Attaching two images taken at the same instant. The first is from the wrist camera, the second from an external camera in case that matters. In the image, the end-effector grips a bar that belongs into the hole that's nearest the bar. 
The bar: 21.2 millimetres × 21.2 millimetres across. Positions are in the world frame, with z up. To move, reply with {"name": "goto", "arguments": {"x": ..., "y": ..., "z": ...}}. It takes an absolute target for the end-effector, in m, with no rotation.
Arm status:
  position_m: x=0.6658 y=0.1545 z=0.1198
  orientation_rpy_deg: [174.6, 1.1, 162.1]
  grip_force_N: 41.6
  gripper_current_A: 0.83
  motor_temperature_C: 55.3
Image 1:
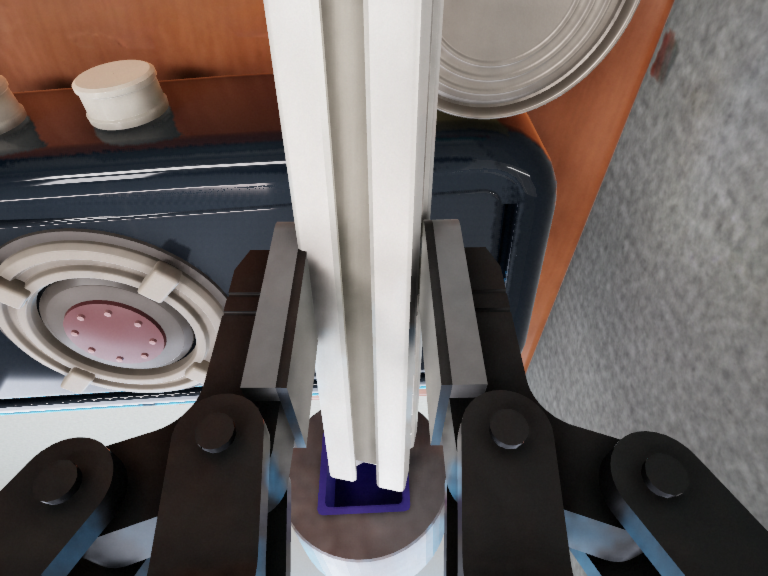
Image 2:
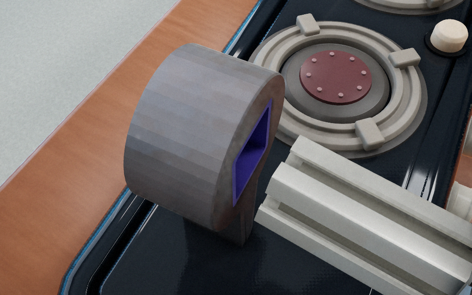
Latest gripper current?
0.83 A
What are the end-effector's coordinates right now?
x=0.6658 y=0.1545 z=0.1198
